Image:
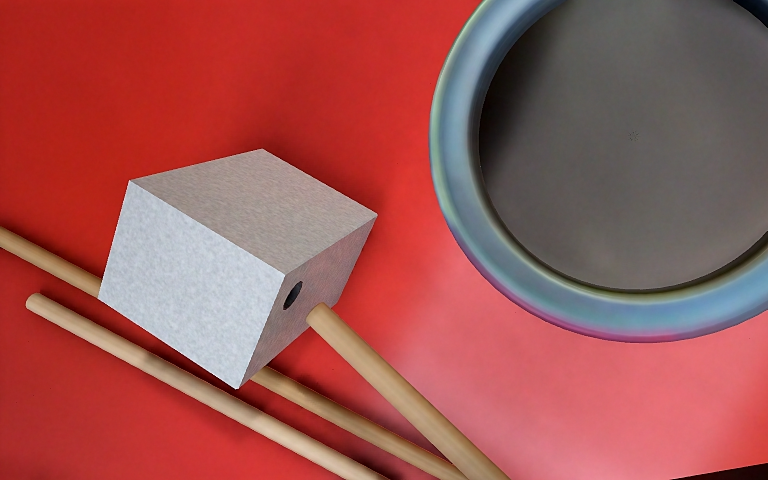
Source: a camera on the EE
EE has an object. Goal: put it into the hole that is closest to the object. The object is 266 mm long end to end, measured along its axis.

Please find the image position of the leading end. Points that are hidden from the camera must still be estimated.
(314, 310)

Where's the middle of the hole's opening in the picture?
(292, 295)

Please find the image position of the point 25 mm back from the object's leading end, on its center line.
(386, 379)

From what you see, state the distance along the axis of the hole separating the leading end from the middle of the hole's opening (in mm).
5.6

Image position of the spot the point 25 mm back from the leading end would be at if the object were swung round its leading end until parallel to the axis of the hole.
(398, 362)

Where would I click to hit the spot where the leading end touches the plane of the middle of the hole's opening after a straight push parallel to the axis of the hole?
(295, 299)

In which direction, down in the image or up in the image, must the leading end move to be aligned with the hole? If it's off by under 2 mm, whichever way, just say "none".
none

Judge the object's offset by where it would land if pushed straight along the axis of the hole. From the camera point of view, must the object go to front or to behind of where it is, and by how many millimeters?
To front, 4.6 mm

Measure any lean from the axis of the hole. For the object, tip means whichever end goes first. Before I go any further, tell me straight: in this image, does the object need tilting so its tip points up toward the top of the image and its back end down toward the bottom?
No

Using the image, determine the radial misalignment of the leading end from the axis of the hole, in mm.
4.6
